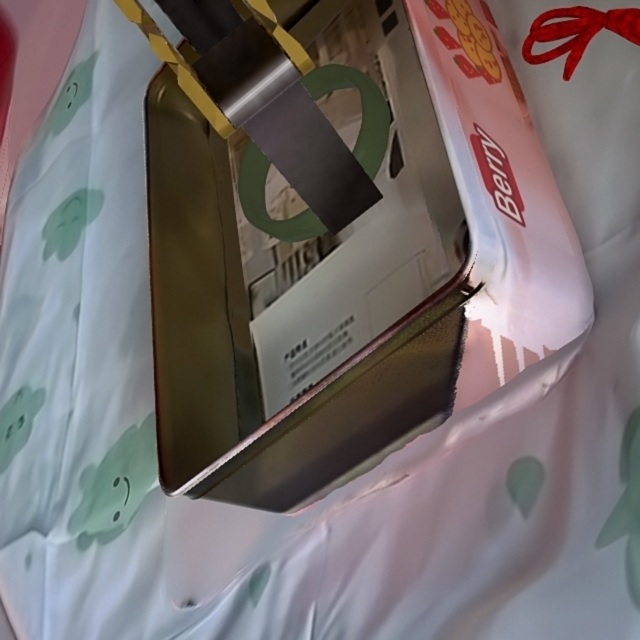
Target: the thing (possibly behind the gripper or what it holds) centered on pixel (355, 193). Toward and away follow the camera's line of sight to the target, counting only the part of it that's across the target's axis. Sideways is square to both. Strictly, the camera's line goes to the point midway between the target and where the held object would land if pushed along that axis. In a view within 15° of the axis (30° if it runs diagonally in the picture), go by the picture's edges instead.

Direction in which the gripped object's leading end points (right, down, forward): [0.68, 0.35, 0.64]
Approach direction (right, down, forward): [0.76, 0.28, 0.58]
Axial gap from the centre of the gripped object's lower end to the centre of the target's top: 8 mm
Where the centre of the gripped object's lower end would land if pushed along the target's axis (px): x=338, y=168
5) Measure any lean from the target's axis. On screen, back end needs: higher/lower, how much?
Lower, 6°
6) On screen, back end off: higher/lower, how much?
Higher, 6°
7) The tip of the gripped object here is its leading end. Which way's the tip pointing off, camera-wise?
Away from the camera.
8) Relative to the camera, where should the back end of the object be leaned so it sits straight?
Away from the camera
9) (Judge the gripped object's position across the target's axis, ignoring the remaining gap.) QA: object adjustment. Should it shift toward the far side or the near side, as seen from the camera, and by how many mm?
Near side, 17 mm
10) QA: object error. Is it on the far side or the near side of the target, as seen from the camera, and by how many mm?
Far side, 17 mm
